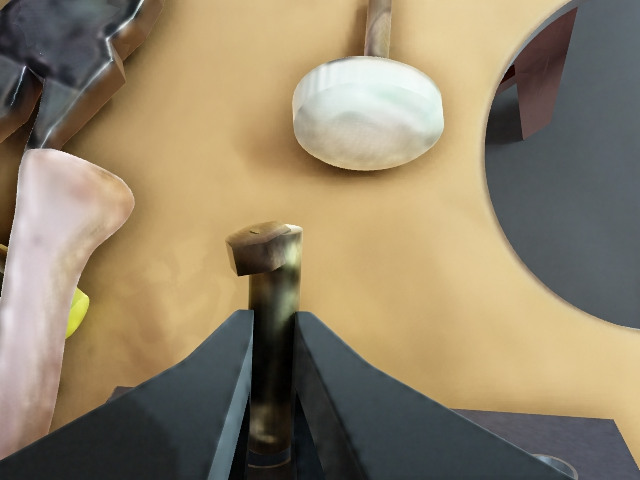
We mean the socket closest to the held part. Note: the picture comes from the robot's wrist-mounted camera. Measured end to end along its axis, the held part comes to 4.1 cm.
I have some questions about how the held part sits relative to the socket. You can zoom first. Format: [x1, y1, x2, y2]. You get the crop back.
[140, 240, 380, 480]
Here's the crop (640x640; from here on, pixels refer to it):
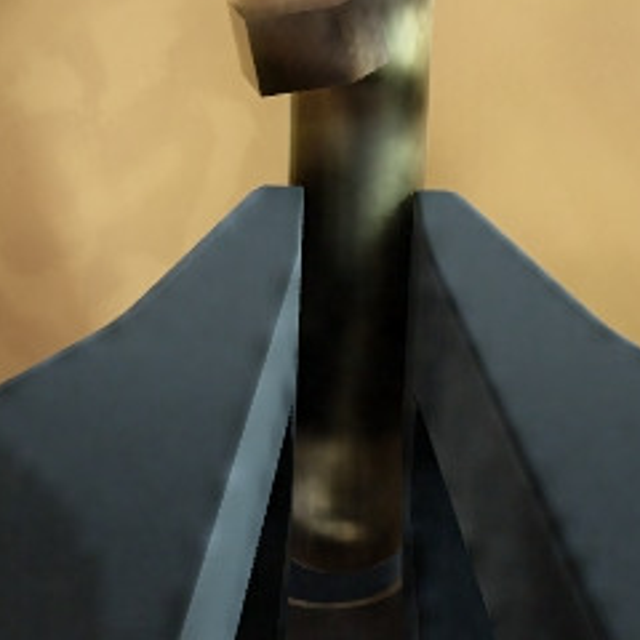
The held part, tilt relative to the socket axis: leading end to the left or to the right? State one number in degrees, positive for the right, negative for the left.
-1
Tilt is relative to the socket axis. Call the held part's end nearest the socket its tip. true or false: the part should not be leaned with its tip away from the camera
false
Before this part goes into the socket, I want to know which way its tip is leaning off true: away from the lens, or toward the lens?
Toward the lens
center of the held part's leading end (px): (340, 551)
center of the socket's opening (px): (329, 563)
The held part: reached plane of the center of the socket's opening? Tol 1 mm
yes
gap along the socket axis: 1.0 mm
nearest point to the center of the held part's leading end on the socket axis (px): (329, 551)
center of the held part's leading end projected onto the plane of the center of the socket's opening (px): (340, 563)
